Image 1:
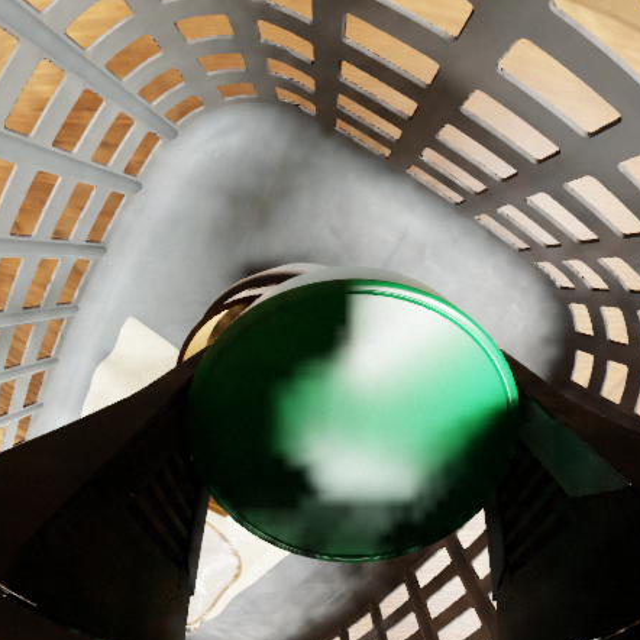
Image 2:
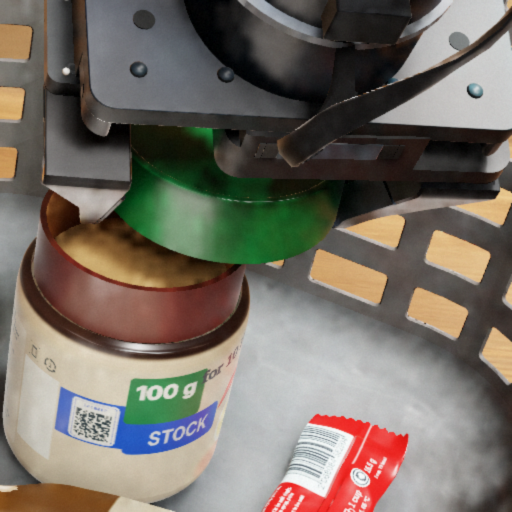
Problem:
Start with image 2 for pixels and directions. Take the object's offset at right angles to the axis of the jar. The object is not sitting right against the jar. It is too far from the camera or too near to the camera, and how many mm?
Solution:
Too far from the camera, by 9.3 mm.
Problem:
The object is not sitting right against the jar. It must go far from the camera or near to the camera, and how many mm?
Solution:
Near to the camera, by 9.3 mm.
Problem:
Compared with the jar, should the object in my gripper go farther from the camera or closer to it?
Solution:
It should go closer to the camera.
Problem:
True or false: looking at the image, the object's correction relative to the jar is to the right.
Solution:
False
